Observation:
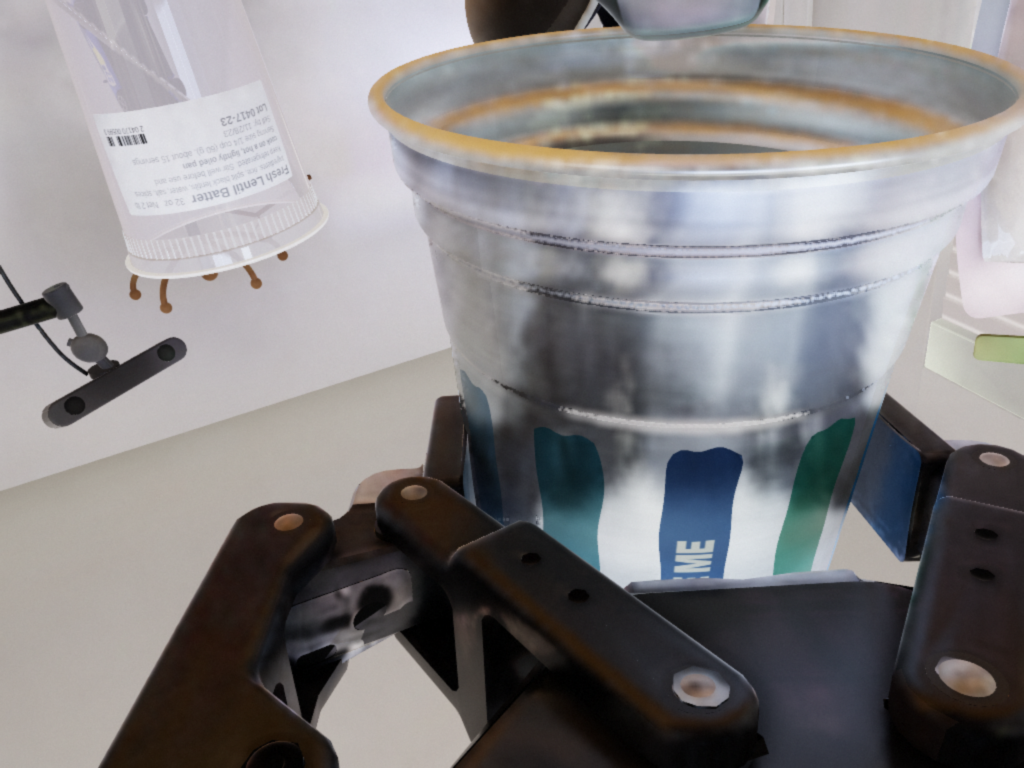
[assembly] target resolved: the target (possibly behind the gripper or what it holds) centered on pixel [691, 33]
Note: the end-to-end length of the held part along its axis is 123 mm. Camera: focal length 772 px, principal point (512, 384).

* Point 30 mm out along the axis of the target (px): (697, 231)
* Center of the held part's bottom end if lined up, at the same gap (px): (692, 74)
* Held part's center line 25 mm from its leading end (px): (669, 222)
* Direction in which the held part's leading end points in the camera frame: [-0.04, -0.84, -0.53]
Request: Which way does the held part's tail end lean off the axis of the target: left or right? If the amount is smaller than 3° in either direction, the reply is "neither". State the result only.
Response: Left
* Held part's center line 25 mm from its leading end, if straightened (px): (685, 221)
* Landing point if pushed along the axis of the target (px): (678, 28)
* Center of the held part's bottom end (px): (680, 67)
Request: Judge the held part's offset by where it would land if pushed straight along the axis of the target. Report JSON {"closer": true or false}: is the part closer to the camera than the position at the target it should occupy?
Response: {"closer": false}
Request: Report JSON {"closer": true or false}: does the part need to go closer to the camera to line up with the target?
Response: {"closer": true}
